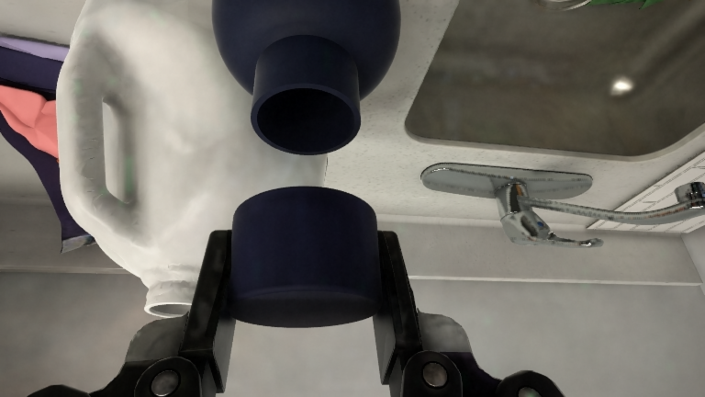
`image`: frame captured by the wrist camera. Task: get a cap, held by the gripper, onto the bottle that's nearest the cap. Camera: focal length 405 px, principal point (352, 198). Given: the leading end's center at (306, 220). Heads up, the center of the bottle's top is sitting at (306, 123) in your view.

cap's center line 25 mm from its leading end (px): (305, 303)
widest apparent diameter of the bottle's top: 110 px
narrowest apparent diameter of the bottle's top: 71 px

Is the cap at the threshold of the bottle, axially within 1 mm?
no
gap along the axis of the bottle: 34.1 mm
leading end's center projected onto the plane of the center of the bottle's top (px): (307, 131)
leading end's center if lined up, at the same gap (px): (304, 214)
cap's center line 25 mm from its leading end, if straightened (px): (304, 303)

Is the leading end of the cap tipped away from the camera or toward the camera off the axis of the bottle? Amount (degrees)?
0°

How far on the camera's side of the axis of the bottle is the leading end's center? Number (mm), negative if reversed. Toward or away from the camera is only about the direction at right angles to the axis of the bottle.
-4.1

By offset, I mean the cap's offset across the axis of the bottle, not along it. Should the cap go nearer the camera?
Yes

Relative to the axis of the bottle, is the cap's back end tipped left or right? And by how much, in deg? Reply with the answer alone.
0°
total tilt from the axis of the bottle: 1°
